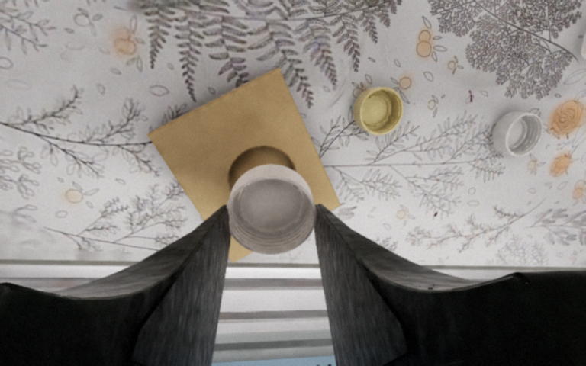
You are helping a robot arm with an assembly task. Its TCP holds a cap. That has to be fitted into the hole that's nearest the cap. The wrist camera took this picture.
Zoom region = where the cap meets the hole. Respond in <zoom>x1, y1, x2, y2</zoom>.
<zoom>170, 100, 340, 270</zoom>
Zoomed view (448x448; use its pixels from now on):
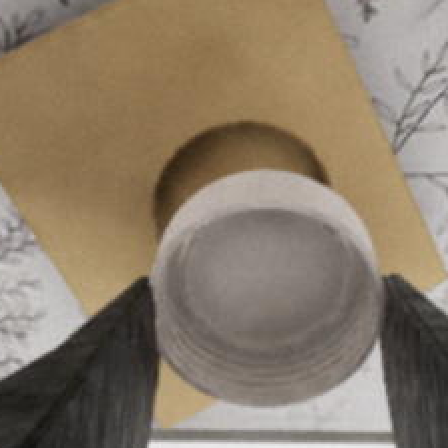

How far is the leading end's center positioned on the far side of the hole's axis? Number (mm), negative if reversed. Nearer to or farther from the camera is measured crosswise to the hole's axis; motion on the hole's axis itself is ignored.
1

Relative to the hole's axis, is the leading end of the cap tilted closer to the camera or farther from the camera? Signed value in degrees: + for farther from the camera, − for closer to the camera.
-3.7

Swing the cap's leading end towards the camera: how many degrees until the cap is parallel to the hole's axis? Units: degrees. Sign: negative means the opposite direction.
-3.7

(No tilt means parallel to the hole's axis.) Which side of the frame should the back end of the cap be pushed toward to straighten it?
Right

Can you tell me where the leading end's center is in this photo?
[266, 265]

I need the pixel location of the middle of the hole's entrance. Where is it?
[245, 211]

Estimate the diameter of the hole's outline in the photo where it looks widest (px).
184 px

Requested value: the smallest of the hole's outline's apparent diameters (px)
173 px

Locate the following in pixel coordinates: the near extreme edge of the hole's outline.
[211, 127]

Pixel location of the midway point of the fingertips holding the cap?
[266, 264]

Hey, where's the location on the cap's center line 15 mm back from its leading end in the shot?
[266, 306]

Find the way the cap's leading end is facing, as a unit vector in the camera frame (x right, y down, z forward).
[-0.07, -0.41, 0.91]

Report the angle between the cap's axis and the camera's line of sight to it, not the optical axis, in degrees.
27.6°

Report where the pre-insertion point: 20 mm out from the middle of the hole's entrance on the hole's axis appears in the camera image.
[256, 240]

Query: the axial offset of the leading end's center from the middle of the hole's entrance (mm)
33 mm

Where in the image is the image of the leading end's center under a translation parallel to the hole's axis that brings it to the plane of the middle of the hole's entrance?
[245, 214]
